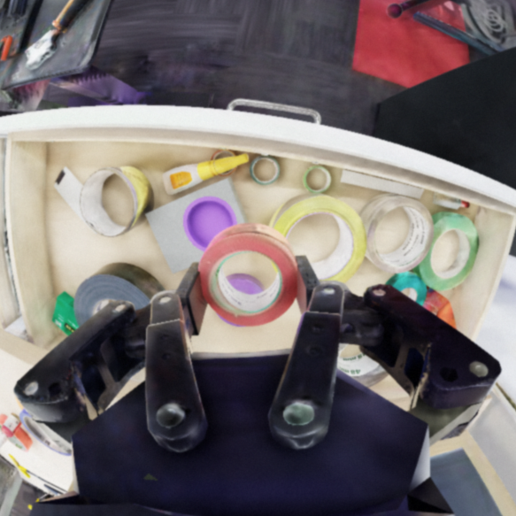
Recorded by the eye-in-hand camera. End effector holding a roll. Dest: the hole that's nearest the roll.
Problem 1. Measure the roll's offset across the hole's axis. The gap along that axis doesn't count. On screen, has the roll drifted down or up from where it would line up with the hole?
Up

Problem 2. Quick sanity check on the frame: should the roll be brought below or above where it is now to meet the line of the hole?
Below
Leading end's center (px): (250, 268)
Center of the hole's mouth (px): (209, 225)
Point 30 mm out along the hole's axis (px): (204, 231)
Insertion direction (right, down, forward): [-0.06, -0.28, 0.96]
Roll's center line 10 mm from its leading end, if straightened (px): (249, 276)
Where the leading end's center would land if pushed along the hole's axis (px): (256, 215)
